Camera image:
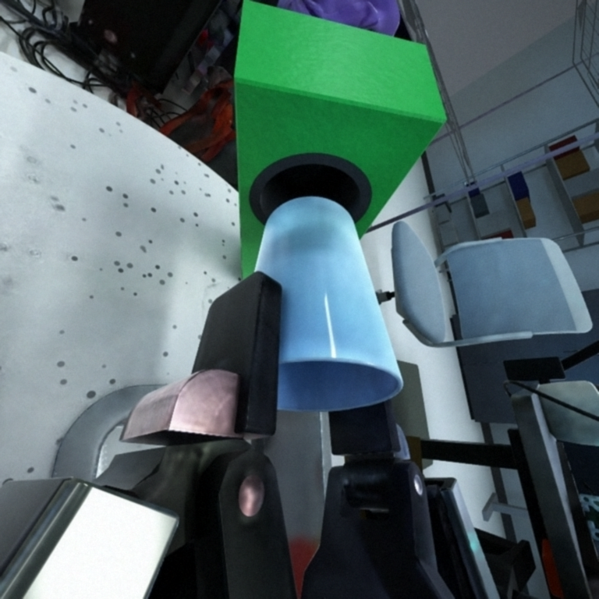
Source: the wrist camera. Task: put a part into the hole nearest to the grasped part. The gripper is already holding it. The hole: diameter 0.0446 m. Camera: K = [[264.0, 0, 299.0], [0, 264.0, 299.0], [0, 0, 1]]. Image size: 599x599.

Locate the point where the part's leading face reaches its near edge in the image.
x=308, y=194
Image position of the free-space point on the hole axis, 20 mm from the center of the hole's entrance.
x=311, y=243
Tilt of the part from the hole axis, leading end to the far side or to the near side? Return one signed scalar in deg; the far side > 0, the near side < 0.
15
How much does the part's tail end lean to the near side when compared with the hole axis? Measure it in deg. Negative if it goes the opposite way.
15
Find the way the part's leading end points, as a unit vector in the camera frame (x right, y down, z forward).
[0.00, -0.82, 0.58]
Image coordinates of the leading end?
x=309, y=234
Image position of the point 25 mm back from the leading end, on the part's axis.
x=310, y=280
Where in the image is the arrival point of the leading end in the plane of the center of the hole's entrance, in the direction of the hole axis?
x=308, y=203
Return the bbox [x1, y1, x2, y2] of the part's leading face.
[264, 194, 354, 265]
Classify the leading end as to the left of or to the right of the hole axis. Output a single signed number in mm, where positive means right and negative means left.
-1
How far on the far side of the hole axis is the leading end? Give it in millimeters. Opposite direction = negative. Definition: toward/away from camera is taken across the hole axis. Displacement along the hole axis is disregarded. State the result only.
-1
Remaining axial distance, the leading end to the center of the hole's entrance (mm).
16 mm
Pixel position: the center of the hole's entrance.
x=310, y=204
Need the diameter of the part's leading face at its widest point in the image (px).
90
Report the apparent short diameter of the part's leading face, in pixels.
70
